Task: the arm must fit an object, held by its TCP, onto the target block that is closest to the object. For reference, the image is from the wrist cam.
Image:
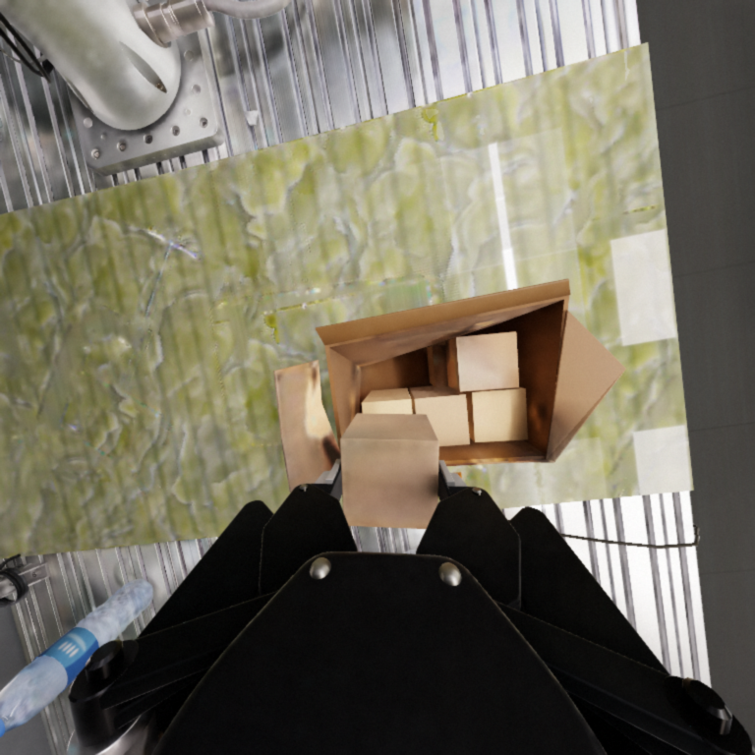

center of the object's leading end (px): (391, 446)
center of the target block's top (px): (388, 425)
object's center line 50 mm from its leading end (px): (391, 480)
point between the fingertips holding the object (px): (389, 470)
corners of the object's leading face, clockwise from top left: (356, 413), (427, 414), (426, 478), (357, 476)
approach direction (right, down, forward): [0.08, -0.07, 0.99]
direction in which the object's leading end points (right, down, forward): [0.06, -0.14, 0.99]
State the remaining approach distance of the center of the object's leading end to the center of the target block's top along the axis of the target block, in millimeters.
Can't tell exactly at this size: about 48 to 76 mm. A closer look would settle it.
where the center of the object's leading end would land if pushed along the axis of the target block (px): (392, 424)
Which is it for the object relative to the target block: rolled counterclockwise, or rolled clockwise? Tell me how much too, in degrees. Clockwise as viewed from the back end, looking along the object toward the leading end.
clockwise, 4.4°
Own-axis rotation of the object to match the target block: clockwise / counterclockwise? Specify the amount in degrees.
counterclockwise, 4.4°
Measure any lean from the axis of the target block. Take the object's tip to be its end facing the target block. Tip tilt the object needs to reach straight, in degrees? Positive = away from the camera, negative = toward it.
+3.7°
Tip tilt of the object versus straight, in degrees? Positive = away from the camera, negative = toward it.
-3.7°
